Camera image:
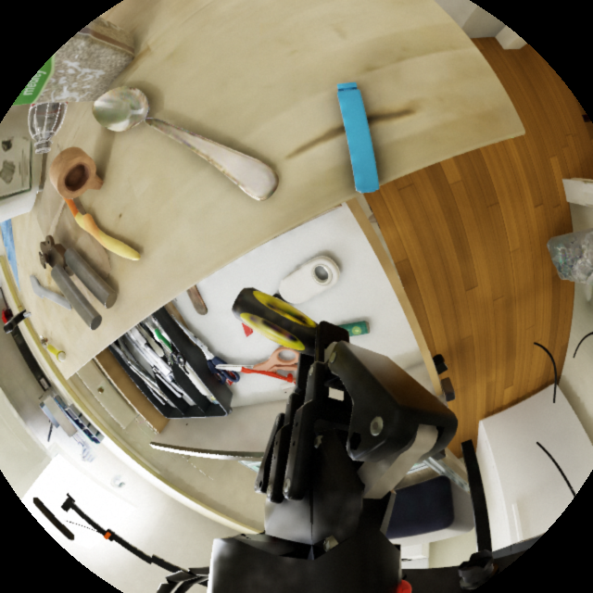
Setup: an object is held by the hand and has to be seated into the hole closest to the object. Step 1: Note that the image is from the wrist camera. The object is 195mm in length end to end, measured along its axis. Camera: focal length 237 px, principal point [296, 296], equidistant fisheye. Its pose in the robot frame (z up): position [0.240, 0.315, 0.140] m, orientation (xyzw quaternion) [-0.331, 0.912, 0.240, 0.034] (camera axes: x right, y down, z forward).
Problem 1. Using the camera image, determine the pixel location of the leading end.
[237, 298]

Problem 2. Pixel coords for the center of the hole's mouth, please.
[77, 178]

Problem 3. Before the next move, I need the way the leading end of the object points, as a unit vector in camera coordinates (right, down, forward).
[-0.88, -0.48, -0.02]

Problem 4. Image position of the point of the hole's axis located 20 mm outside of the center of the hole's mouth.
[85, 187]

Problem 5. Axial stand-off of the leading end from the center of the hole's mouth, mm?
180.0 mm

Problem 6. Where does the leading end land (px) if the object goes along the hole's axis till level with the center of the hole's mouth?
[96, 174]

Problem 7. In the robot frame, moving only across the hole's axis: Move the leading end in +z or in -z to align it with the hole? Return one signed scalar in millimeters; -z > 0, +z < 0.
-21.7

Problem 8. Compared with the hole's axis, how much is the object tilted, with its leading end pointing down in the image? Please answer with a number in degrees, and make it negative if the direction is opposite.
9

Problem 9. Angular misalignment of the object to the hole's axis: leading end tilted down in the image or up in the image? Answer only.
down

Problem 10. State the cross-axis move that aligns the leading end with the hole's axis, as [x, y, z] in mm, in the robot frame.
[0.0, 1.2, 21.7]

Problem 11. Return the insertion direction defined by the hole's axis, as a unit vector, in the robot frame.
[1.00, 0.00, 0.00]

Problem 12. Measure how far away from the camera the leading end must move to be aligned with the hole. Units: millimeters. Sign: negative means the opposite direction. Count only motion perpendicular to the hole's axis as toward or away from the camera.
-16.0

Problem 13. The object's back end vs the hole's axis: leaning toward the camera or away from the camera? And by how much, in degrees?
6° toward

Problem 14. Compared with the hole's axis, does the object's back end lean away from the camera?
no
